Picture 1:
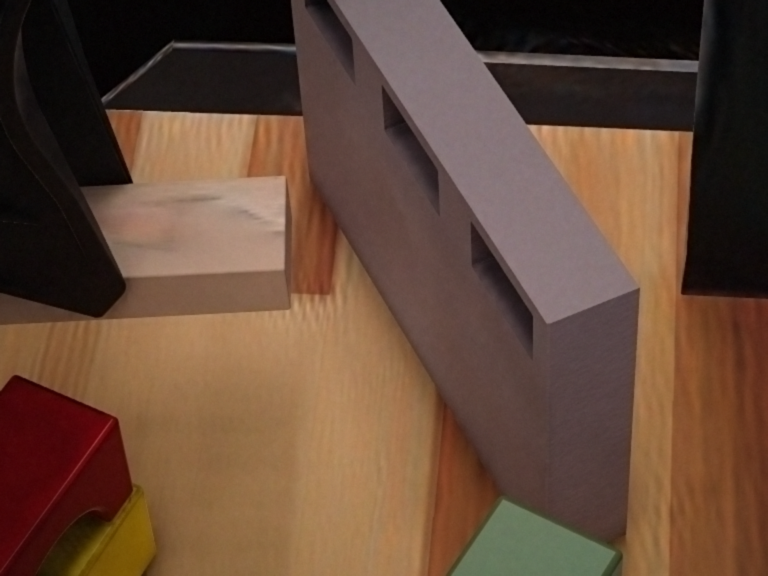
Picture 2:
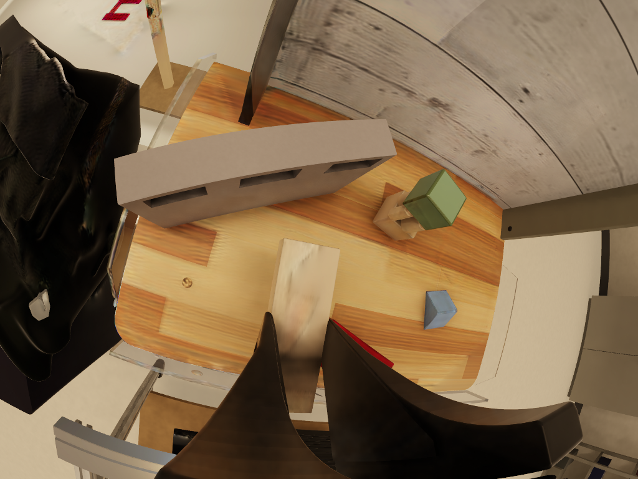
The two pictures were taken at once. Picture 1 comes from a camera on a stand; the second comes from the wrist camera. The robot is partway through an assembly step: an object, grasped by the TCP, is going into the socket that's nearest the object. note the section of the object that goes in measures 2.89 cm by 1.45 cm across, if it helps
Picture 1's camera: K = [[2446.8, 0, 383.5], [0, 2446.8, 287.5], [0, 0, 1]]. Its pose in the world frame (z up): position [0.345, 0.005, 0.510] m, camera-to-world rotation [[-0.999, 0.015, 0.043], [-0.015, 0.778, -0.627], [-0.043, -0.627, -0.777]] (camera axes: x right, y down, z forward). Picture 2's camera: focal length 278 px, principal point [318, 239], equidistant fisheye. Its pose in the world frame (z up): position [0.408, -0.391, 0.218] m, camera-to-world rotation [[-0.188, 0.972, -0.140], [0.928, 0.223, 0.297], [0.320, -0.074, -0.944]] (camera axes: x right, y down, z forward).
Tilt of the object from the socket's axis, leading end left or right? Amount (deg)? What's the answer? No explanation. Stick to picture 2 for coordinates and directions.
Right, 23°

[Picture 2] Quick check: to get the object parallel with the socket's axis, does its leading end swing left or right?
Left

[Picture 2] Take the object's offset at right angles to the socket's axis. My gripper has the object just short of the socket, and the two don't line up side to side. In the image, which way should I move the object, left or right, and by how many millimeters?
Left, 11.9 mm

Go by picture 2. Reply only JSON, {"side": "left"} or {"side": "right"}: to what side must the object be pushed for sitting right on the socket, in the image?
{"side": "left"}

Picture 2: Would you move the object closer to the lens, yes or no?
Yes

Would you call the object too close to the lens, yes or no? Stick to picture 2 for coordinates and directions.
No

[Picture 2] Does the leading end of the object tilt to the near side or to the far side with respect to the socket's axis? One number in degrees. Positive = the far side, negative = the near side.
+5

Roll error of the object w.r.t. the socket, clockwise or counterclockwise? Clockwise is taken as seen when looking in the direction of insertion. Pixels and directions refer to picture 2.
Counterclockwise

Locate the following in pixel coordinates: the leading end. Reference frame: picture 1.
[288, 242]

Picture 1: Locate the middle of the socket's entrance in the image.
[410, 150]

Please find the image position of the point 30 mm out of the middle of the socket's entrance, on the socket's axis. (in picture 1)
[293, 194]

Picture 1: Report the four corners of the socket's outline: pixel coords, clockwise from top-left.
[381, 83], [438, 170], [440, 217], [384, 131]

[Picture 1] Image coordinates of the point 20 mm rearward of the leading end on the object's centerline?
[201, 246]

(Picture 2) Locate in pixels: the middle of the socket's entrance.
[269, 178]

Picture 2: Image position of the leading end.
[309, 244]

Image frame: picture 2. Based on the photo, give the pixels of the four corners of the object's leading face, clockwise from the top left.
[279, 239], [284, 237], [341, 248], [331, 249]

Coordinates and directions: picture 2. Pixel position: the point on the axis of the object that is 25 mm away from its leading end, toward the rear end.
[301, 292]

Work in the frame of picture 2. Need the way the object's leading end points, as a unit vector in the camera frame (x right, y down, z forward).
[0.17, -0.98, 0.11]

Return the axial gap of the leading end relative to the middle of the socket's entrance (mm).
36.6 mm

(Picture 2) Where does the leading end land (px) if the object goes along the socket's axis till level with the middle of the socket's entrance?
[293, 174]

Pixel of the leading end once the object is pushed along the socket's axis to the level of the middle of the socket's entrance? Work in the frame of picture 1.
[433, 187]

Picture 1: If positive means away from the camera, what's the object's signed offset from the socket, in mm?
-7.5 mm

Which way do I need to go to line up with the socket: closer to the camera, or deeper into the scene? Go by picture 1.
Deeper into the scene.
